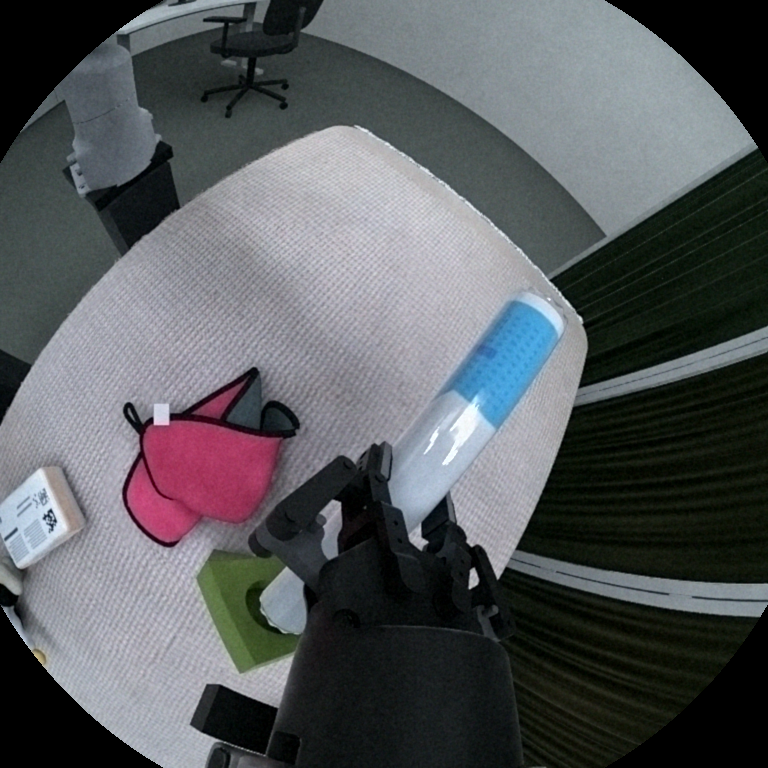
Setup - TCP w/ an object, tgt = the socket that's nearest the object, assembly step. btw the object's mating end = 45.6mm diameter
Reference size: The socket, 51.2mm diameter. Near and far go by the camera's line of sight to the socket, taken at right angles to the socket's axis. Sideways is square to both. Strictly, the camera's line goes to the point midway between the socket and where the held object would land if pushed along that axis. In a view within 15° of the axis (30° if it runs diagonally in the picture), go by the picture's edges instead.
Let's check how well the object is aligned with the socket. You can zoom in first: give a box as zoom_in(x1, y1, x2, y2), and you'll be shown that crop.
zoom_in(180, 460, 460, 740)
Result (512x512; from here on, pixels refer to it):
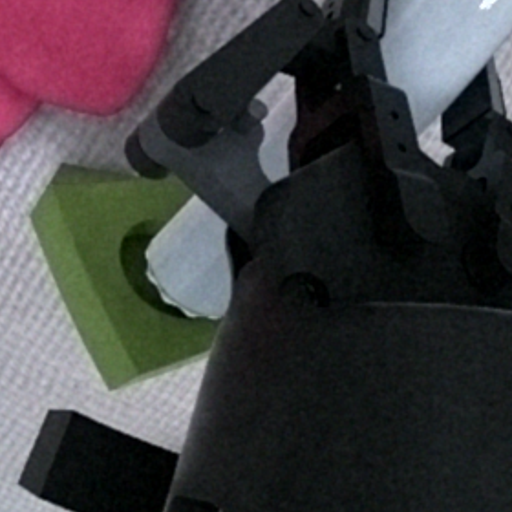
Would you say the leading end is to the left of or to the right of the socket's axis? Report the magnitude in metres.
Right, 0.0080 m
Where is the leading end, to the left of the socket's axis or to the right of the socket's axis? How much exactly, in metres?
Right, 0.0080 m
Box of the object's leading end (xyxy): [145, 237, 233, 319]
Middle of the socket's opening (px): (173, 267)
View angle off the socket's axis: 38°
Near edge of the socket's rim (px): (138, 295)
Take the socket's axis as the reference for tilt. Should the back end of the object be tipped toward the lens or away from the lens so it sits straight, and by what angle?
Toward the lens, 8°
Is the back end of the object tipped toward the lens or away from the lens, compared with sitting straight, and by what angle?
Away from the lens, 8°
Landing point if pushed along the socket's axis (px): (185, 281)
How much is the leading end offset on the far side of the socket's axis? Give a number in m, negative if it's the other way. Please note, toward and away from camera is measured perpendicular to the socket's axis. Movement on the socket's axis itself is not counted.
-0.0007
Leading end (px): (190, 277)
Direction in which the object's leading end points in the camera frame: [-0.63, 0.78, -0.01]
